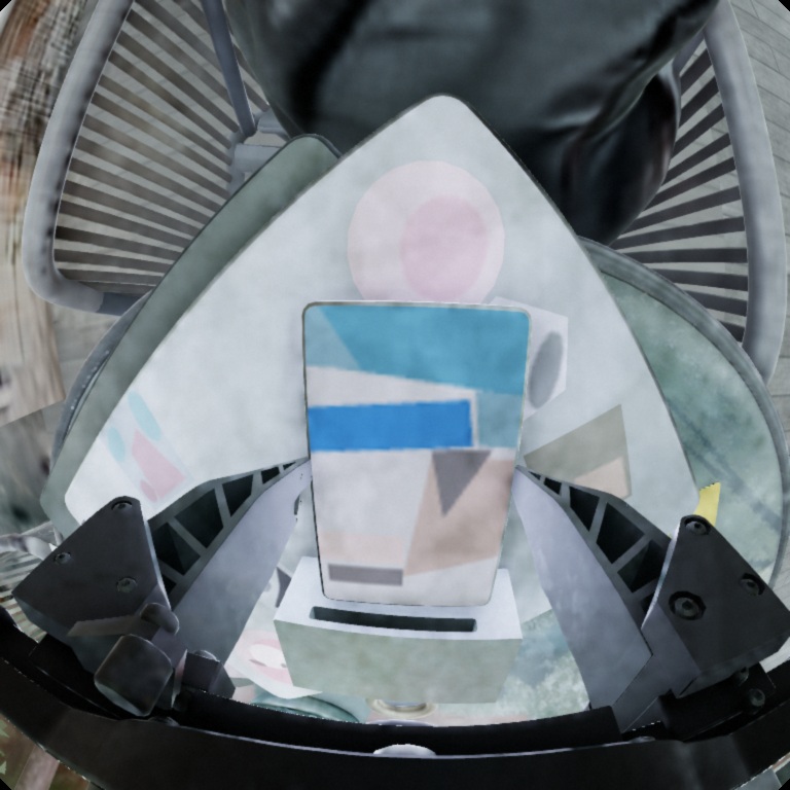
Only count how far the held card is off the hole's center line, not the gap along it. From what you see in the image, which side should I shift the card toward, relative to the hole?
The left

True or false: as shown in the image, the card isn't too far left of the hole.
True

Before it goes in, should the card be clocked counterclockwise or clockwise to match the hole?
clockwise

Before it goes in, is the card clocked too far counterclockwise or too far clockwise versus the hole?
counterclockwise

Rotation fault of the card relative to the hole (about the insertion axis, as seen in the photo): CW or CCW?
CCW

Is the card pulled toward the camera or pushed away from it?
pushed

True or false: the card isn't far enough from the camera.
False
